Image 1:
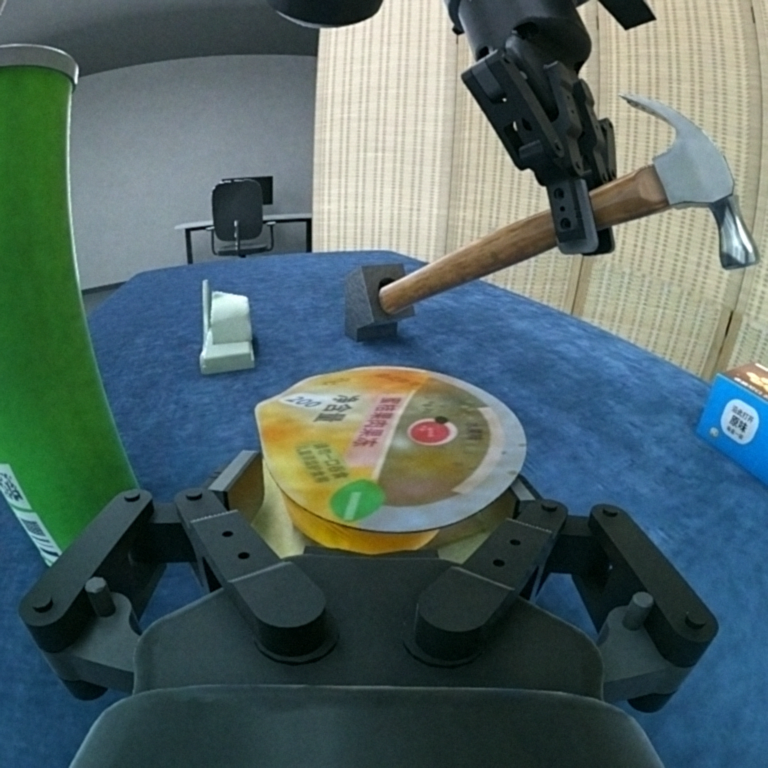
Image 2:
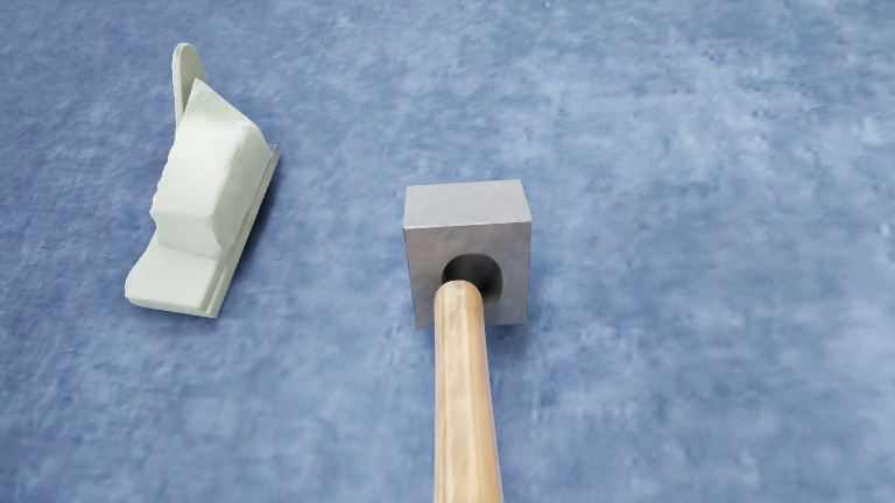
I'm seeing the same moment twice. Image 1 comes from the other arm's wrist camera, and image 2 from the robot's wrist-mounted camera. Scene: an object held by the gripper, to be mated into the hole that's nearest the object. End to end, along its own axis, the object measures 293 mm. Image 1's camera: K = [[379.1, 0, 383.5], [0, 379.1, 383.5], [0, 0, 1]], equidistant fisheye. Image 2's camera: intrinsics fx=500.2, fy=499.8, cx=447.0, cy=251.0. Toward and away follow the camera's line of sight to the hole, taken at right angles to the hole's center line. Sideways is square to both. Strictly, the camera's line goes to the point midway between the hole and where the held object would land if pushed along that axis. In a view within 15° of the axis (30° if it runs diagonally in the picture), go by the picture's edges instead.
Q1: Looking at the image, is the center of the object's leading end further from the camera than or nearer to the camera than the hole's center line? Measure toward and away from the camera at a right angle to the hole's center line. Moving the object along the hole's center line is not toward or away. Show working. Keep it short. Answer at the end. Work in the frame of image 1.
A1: Image 1: leading end at (388, 300), hole at (390, 293)
Image 2: leading end at (458, 303), hole at (472, 284)
Let g be the gap along the axis, d the offset away from image 1's camera, and s the offset downward in image 1
s ≈ 5.4 mm
In image 1 it looks -4.8 mm out along the axis: 0.58 g + 0.81 d - 0.01 s = -4.8
In image 2 it looks 7.2 mm out along the axis: 0.64 g - 0.17 d + 0.75 s = 7.2
Solving: g = 2.8 mm, d = -7.9 mm
=> nearer
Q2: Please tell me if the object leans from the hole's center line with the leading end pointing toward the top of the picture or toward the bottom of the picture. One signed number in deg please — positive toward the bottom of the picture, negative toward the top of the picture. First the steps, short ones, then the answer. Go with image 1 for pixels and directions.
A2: Leading end at (388, 300)
50 mm back along its center line: (419, 285)
If it were straight, that would be at (419, 286)
The difference has a component of 0.7 px toward the top of the picture
At about 1.2 px/mm, that's 0.7 / 1.2 = 0.6 mm
Its tail end leans asin(0.6 / 50) = 1° that way, so its leading end points toward the bottom of the picture
=> 1
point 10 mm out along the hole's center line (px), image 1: (396, 290)
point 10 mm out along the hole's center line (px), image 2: (473, 300)
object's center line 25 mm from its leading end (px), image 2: (460, 346)
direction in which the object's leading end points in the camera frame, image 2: [-0.02, -0.57, 0.82]
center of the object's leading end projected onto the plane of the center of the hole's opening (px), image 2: (458, 298)
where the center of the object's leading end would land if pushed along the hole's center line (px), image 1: (386, 301)
